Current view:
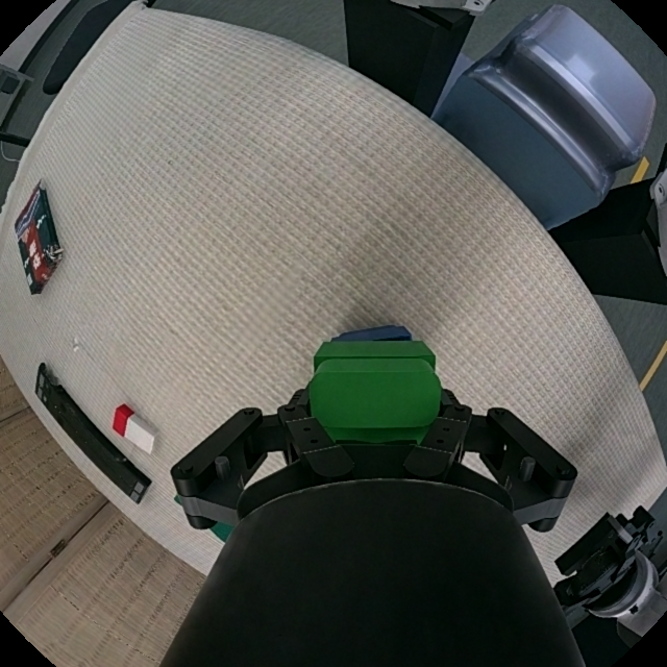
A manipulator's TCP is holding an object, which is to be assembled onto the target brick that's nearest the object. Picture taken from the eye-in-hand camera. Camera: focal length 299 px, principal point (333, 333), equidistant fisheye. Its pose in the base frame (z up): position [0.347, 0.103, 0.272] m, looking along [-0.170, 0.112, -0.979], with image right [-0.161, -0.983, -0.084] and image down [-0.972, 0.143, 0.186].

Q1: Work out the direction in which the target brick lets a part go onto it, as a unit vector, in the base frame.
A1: [0.00, 0.00, -1.00]
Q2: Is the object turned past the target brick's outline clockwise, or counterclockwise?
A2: clockwise
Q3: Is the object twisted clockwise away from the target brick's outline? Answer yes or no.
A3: Yes
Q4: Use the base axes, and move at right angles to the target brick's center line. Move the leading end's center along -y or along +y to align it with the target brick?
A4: -y
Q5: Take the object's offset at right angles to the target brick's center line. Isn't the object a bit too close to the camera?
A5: Yes
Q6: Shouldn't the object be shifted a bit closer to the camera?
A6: No
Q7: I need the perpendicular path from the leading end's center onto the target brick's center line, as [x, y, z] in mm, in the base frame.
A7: [-6.4, -2.5, 0.0]
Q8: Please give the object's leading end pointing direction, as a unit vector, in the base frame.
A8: [0.00, -0.02, -1.00]
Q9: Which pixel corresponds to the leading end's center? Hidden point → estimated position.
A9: (373, 388)
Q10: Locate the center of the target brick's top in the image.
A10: (375, 380)
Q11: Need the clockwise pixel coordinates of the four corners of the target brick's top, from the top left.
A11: (327, 347), (411, 333), (419, 410), (341, 422)
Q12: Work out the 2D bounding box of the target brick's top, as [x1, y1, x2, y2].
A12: [327, 333, 419, 422]
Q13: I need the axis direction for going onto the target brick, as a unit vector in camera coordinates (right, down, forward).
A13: [0.08, -0.19, 0.98]
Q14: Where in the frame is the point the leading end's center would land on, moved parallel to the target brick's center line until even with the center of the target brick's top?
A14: (371, 372)
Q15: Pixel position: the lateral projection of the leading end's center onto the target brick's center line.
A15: (377, 396)
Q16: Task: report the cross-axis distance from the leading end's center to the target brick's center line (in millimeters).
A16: 6.9 mm
